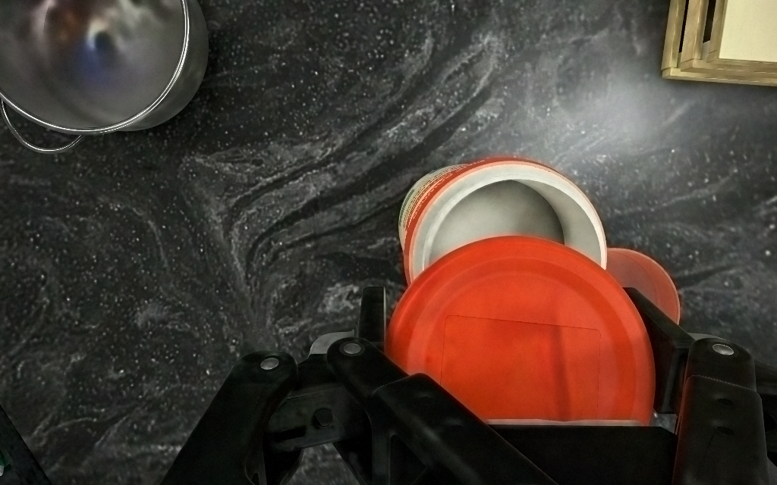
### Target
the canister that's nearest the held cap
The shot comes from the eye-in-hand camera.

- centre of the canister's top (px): (514, 266)
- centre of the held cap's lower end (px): (508, 365)
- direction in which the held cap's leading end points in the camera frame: [0.02, 0.12, 0.99]
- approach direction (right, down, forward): [-0.01, -0.13, 0.99]
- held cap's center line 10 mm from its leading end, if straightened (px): (517, 379)
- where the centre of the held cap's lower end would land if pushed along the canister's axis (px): (485, 330)

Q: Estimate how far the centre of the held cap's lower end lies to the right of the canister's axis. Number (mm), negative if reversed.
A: -10

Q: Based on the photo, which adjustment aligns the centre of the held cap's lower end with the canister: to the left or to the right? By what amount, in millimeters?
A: right, 10 mm

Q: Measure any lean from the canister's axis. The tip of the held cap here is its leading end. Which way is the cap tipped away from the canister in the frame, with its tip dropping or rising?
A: dropping

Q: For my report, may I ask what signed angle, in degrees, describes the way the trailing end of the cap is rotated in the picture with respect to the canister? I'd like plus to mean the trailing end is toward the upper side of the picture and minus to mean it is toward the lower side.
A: +14.9°

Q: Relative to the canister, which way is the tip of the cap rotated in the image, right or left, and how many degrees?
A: Right, 1.6 degrees

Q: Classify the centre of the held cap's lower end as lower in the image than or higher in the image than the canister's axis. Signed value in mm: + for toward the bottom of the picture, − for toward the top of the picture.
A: 23
